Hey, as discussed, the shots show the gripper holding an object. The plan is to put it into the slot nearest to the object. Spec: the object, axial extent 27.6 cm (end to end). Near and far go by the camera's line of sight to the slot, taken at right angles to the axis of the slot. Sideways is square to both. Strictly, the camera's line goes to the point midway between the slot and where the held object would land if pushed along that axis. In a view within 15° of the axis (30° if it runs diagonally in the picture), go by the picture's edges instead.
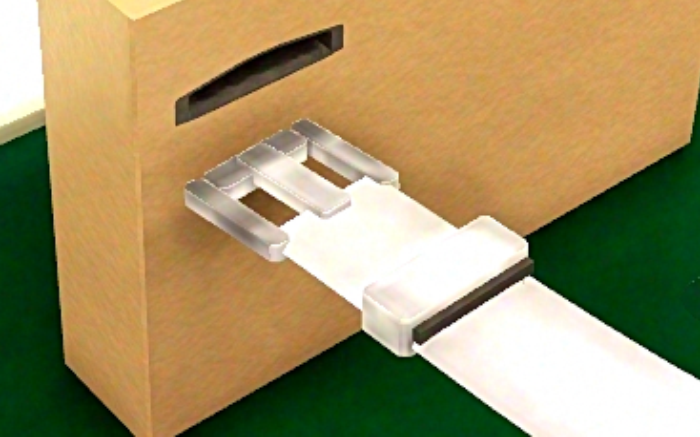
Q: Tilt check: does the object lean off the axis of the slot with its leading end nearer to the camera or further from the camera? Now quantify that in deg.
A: further, 4 degrees
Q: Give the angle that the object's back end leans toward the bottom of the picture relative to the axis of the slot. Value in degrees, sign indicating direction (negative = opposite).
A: -5
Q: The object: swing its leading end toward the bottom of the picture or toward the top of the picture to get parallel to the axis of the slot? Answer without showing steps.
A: up
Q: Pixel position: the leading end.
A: (242, 153)
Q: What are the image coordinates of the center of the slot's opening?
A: (261, 70)
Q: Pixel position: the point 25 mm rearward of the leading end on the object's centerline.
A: (375, 244)
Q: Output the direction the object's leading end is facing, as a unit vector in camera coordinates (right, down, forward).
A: [-0.68, -0.39, 0.62]
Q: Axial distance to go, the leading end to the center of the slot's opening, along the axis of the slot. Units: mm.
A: 3.5 mm
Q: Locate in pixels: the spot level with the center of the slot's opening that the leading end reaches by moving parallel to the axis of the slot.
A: (226, 139)
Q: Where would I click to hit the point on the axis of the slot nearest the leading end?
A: (278, 84)
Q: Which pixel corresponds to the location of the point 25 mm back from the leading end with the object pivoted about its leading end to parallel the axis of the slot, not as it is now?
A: (371, 263)
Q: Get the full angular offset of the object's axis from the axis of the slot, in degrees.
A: 6 degrees
